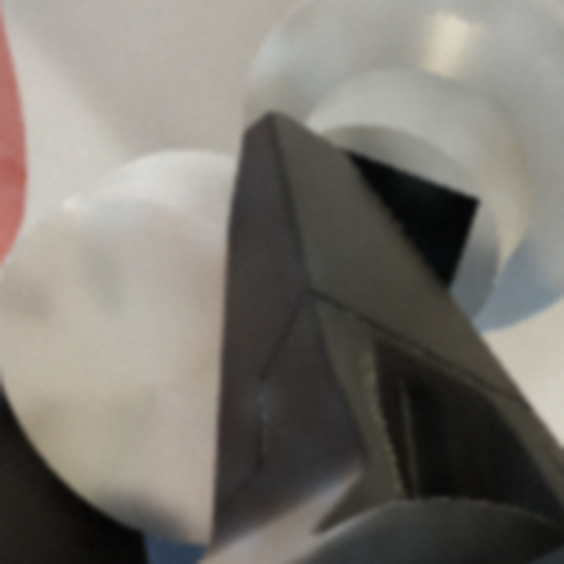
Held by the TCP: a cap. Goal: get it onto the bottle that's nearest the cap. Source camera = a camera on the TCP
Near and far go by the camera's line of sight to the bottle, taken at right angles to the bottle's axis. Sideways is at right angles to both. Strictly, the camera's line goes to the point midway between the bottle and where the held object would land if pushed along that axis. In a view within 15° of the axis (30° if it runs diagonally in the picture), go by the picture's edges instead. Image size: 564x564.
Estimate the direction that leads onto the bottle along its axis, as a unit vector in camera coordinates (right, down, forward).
[0.37, -0.50, 0.78]
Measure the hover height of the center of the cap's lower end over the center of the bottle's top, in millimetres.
27.4 mm
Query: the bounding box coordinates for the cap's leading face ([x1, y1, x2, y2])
[62, 150, 384, 479]
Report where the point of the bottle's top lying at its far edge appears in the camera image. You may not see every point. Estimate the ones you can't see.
[317, 325]
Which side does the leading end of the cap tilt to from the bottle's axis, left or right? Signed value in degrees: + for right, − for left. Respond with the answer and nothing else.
6
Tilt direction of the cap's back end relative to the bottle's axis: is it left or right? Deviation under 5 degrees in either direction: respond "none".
Left
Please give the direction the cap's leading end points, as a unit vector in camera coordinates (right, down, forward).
[0.45, -0.42, 0.78]
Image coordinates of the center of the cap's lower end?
[214, 323]
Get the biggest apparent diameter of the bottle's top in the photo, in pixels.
252 px
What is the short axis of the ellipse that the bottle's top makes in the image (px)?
213 px
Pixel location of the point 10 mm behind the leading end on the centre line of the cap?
[171, 362]
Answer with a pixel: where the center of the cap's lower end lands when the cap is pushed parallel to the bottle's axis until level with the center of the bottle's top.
[294, 216]
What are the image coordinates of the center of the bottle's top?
[377, 241]
